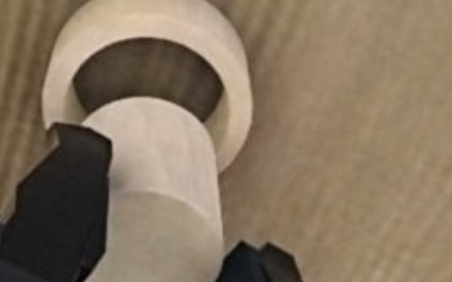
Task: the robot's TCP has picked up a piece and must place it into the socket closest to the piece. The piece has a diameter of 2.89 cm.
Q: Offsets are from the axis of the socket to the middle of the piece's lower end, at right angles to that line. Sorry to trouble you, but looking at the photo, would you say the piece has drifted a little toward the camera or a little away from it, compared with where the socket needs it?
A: away
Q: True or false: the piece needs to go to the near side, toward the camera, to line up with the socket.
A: True
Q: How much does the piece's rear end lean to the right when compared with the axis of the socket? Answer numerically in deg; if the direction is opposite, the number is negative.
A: +0.7
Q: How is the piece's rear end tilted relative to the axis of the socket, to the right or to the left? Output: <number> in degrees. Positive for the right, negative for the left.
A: +0.7
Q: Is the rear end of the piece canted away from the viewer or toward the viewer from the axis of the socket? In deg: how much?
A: toward, 0.8°
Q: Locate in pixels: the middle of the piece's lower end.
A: (142, 161)
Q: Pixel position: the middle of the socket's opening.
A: (146, 114)
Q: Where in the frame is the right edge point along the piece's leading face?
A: (214, 164)
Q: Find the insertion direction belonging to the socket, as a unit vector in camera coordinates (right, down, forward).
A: [0.03, -0.62, 0.78]
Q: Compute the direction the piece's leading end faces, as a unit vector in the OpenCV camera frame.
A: [0.01, -0.61, 0.79]
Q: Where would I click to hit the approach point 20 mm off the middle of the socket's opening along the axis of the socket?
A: (143, 173)
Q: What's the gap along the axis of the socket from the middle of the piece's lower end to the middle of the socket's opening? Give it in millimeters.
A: 2.5 mm
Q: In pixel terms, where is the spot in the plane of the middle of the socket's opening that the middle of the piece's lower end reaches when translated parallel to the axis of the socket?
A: (142, 154)
